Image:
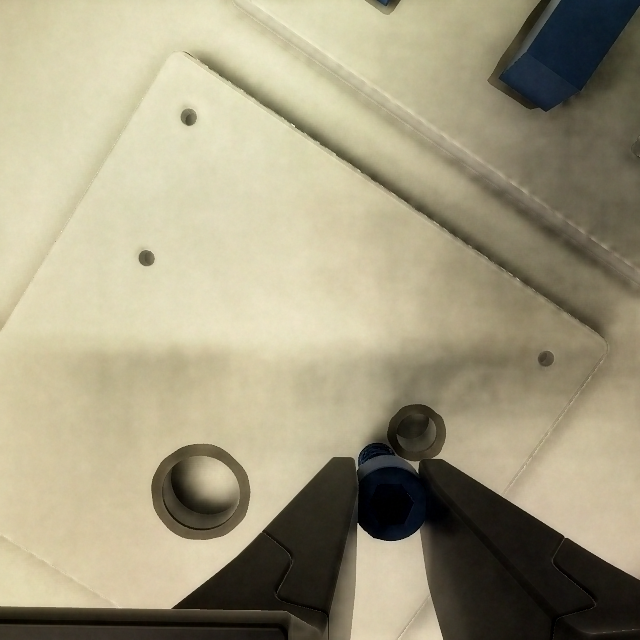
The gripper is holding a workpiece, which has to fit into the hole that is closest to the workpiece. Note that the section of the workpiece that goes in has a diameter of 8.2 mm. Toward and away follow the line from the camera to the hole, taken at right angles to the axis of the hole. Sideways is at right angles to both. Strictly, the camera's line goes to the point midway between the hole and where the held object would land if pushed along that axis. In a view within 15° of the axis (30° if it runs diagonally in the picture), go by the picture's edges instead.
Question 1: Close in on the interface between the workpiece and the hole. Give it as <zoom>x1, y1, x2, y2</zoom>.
<zoom>270, 370, 460, 560</zoom>
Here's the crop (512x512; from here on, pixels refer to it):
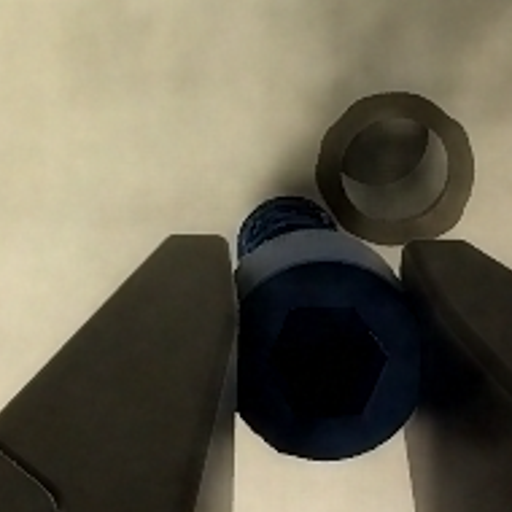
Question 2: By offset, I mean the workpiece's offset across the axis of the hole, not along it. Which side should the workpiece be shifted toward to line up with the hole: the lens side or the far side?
the lens side
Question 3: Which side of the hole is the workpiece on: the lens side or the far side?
the far side
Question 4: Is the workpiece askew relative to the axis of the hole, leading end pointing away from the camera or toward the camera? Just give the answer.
Away
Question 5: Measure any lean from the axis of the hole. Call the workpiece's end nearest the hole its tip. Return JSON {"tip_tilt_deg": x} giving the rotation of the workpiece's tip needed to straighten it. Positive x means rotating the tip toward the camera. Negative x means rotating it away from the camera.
{"tip_tilt_deg": 5}
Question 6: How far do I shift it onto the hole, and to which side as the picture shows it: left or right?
10.2 mm to the right
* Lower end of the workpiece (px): (287, 245)
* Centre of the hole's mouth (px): (395, 170)
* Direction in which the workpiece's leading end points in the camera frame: [0.01, -0.02, 1.00]
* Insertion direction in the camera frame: [0.00, -0.12, 0.99]
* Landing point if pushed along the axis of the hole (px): (285, 235)
